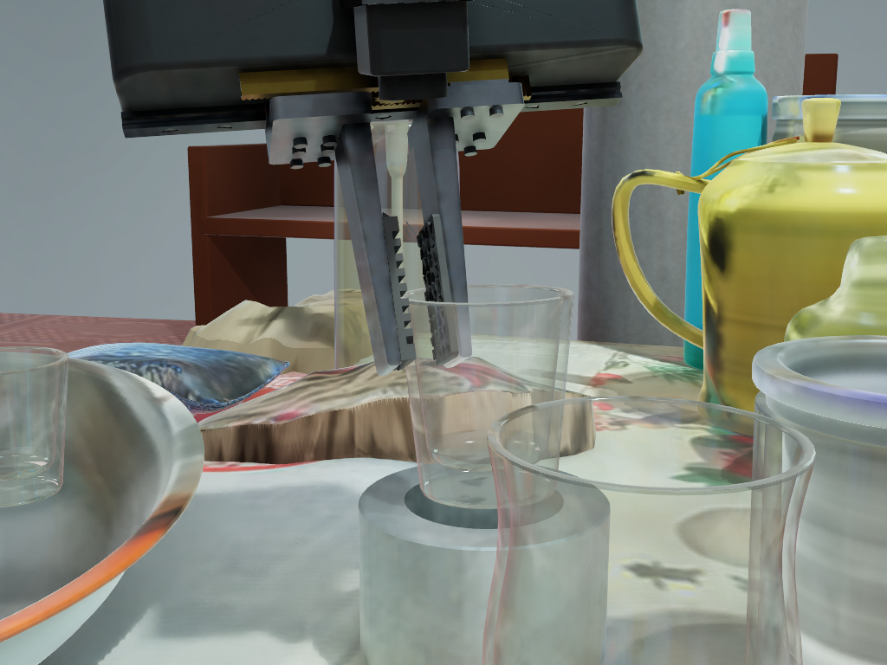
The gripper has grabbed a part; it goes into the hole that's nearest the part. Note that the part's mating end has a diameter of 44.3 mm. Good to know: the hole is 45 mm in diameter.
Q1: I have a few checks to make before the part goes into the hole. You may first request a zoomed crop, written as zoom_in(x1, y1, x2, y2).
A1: zoom_in(310, 220, 660, 570)
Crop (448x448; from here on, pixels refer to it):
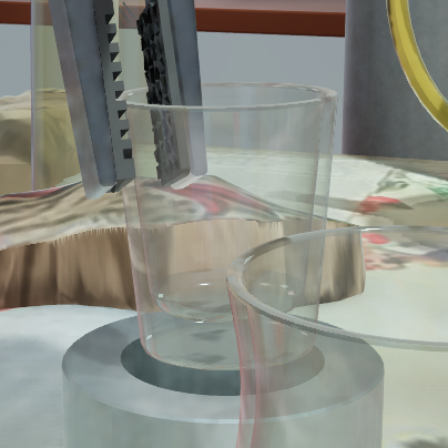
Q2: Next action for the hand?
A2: Tilt the part's rear end 2.8° nearer to the camera, pivoting on its leading end. Move the part 1.2 mm to the left and 1.4 mm further from the camera. Then slide it straight in.
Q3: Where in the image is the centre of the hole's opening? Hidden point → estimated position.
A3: (222, 357)
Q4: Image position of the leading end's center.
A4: (228, 346)
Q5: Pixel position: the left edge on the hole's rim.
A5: (120, 355)
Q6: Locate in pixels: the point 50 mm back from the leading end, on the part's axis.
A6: (224, 120)
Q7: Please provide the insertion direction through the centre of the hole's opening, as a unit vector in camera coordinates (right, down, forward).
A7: [0.00, 0.98, 0.20]
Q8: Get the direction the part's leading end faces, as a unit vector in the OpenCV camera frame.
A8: [0.02, 0.99, 0.15]
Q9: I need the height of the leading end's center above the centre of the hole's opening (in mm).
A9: 3.1 mm
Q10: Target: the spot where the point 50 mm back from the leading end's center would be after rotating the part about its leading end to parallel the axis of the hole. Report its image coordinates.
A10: (230, 122)
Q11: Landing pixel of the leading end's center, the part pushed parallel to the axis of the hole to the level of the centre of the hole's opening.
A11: (227, 359)
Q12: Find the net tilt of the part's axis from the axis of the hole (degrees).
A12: 3.2°
